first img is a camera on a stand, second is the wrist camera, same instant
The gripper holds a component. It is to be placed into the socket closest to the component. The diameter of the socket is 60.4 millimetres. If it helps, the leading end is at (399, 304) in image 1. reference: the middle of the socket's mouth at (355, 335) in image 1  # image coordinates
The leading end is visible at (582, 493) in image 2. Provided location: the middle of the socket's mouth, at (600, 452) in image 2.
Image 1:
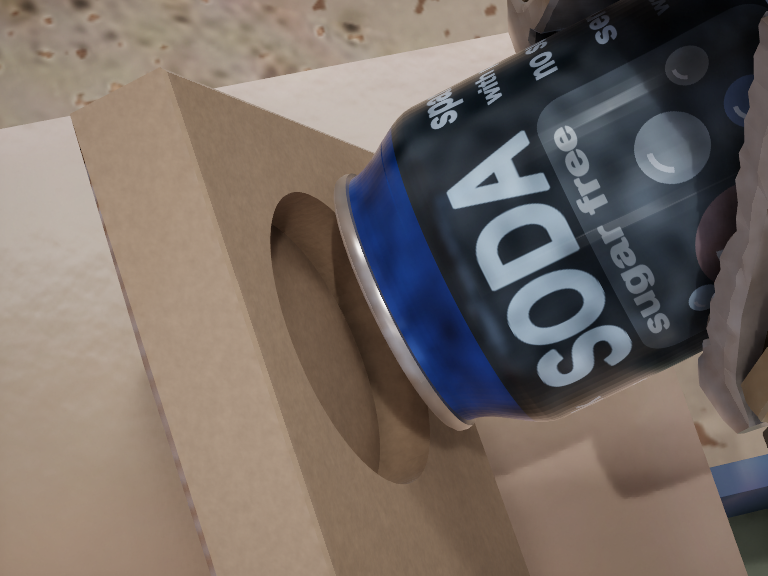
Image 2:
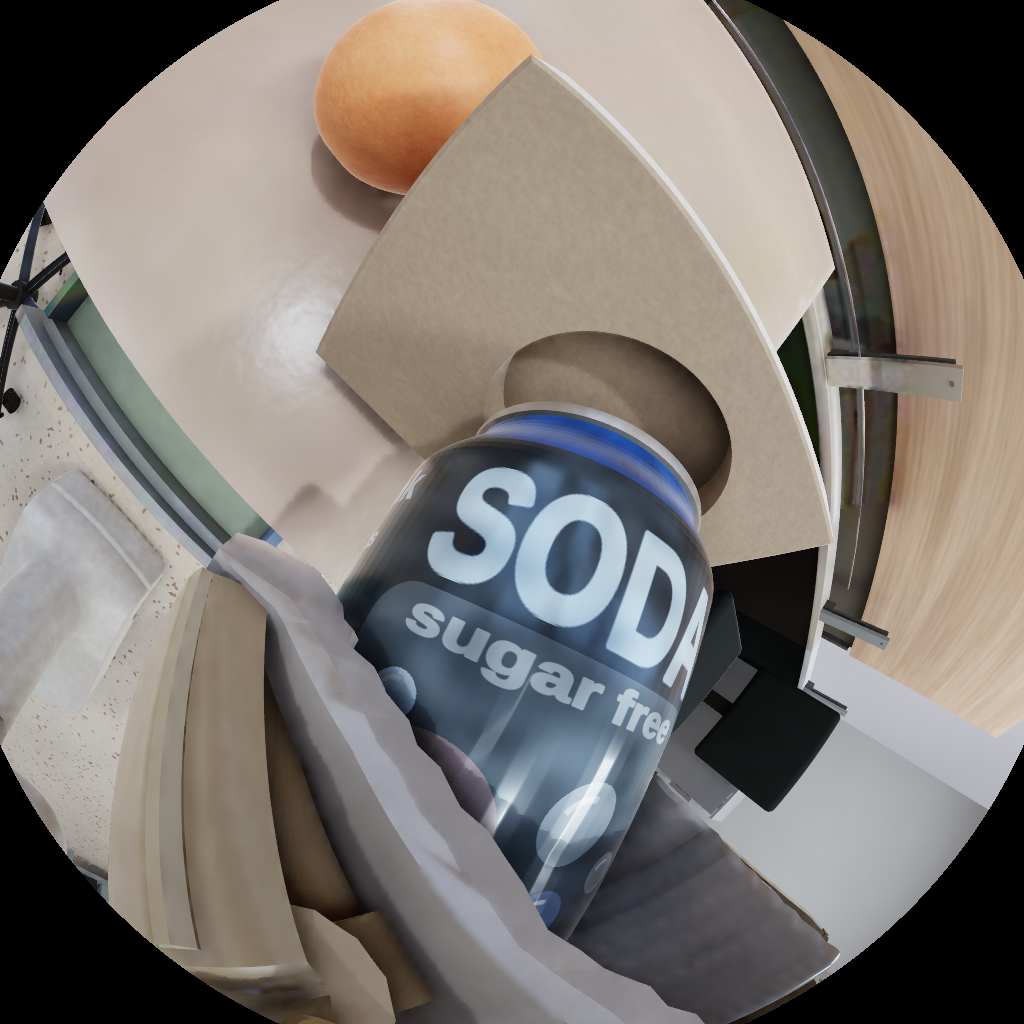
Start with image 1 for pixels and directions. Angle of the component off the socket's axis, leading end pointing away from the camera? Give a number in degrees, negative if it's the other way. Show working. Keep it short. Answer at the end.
If it were straight, the component would be seen about 72° from end-on
It's seen about 79° from end-on
Its rear end leans 79 - 72 = 7° away from the camera, so its leading end points towards the camera
Answer: -7
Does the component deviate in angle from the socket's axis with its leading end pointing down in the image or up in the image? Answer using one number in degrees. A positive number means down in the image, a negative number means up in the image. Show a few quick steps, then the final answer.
Leading end at (399, 304)
50 mm back along its center line: (634, 190)
If it were straight, that would be at (637, 202)
The difference has a component of 12.8 px up in the image
At about 5.39 px/mm, that's 12.8 / 5.39 = 2.4 mm
Its rear end leans asin(2.4 / 50) = 3° that way, so its leading end points down in the image
Answer: 3
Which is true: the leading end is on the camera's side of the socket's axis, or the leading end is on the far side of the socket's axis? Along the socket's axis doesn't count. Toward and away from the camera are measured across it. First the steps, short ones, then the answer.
Image 1: leading end at (399, 304), socket at (355, 335)
Image 2: leading end at (582, 493), socket at (600, 452)
Let g be the gap along the axis, d the offset away from image 1's camera, and s the offset downward in image 1
s ≈ -2.1 mm
In image 1 it looks 10.4 mm out along the axis: 0.94 g + 0.35 d = 10.4
In image 2 it looks -0.3 mm across the axis (right is positive): -0.45 d - 0.89 s = -0.3
Solving: g = 9.3 mm, d = 4.8 mm
Answer: Far side
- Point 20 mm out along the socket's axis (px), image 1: (446, 296)
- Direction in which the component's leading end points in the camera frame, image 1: [-0.88, 0.43, 0.20]
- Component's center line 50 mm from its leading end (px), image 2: (483, 705)
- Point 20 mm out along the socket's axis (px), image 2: (575, 515)
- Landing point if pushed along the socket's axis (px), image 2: (593, 467)
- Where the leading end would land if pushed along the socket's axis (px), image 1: (358, 322)
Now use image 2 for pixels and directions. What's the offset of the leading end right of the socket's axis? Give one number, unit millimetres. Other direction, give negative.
-0.3
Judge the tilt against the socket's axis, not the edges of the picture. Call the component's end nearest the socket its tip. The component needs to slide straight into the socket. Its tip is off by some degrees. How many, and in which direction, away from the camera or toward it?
8 degrees, toward the camera.
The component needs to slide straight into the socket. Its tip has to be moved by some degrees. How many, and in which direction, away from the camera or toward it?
8 degrees, away from the camera.
